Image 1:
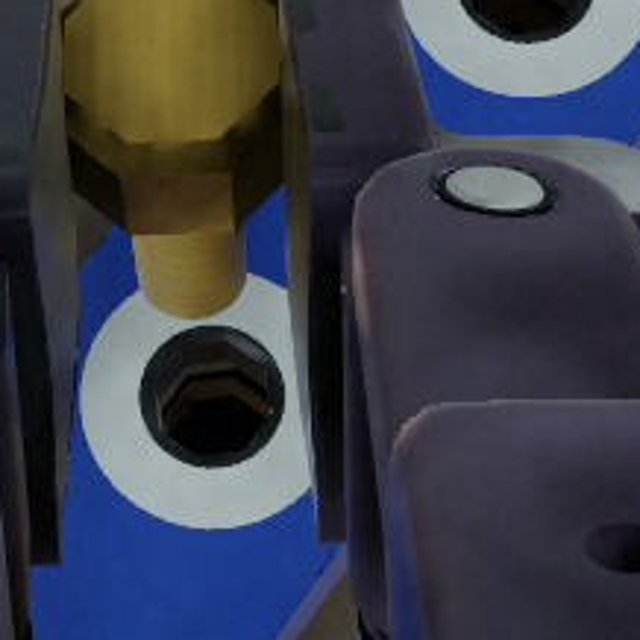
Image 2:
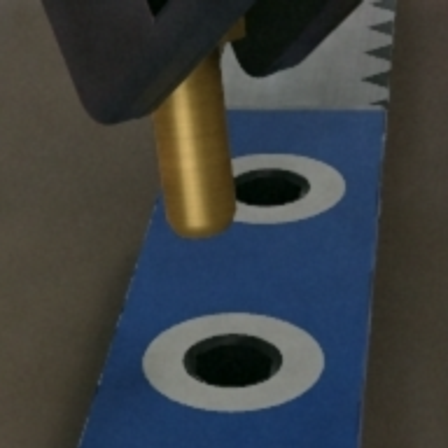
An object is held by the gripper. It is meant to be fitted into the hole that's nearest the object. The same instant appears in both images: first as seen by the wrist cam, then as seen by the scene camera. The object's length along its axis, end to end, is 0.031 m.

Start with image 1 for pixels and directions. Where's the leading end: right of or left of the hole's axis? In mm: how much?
Left, 1 mm
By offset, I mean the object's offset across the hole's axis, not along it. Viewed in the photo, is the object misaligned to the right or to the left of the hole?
Left
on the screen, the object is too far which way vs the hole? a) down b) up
b
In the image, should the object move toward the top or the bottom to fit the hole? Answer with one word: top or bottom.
bottom
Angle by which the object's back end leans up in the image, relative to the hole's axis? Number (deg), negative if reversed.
12
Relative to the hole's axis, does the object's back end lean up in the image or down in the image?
Up
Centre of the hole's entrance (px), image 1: (211, 395)
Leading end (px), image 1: (193, 283)
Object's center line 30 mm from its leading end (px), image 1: (171, 57)
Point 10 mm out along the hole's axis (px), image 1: (206, 367)
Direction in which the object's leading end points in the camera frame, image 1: [0.10, 0.52, 0.85]
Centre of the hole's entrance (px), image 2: (231, 360)
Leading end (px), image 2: (203, 230)
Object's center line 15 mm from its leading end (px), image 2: (187, 100)
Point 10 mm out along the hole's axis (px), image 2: (231, 287)
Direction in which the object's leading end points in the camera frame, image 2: [0.19, 0.89, 0.42]
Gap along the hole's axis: 15 mm
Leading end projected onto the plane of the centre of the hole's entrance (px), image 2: (204, 342)
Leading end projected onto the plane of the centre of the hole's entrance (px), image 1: (201, 332)
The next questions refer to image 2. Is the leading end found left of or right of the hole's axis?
Left
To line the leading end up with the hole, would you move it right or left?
Right
